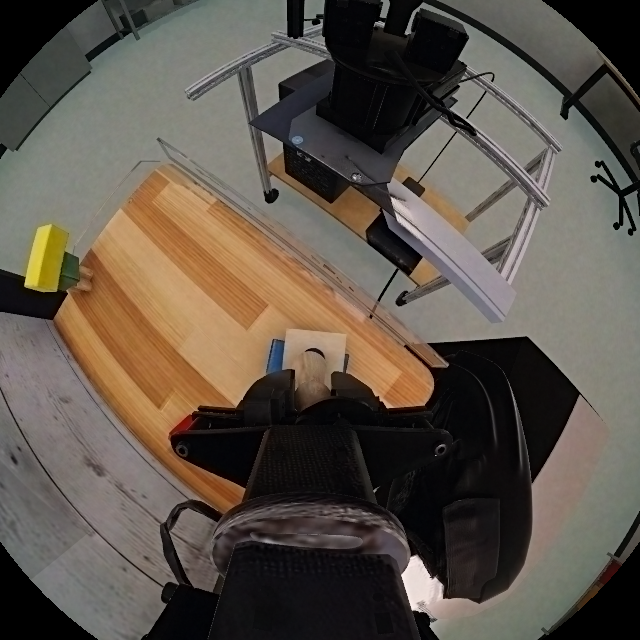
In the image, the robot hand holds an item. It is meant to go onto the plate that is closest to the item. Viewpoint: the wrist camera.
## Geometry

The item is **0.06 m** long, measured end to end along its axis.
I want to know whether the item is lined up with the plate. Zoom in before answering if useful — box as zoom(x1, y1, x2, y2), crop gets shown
zoom(260, 300, 380, 420)
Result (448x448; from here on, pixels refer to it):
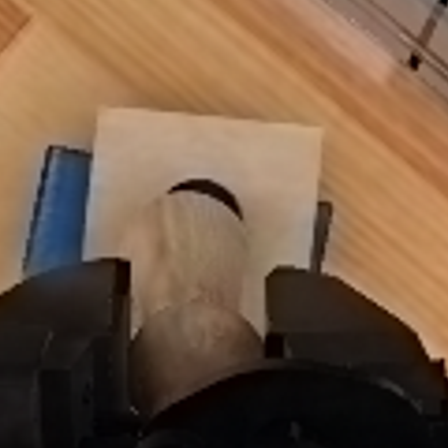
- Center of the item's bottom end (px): (184, 252)
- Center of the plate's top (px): (200, 224)
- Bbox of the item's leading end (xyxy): [119, 190, 249, 312]
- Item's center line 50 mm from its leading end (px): (197, 371)
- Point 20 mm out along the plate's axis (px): (204, 229)
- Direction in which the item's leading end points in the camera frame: [-0.07, -0.16, 0.99]
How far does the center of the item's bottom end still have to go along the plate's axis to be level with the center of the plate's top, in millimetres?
Hard to tell from nearly end-on: about 3 to 24 mm. A side view would help.
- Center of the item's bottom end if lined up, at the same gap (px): (203, 227)
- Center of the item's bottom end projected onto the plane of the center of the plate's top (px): (182, 248)
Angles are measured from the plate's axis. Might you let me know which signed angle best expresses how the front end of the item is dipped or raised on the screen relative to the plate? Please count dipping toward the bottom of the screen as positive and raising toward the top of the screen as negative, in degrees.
-14.9°
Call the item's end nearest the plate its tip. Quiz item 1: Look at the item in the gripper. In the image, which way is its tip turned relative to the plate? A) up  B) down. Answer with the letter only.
A
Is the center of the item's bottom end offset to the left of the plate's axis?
Yes
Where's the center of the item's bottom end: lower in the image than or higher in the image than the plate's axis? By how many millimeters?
Lower, 4.6 mm
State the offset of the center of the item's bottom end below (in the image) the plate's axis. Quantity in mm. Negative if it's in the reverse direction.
4.6
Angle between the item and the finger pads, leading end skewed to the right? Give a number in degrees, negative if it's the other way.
-3.0
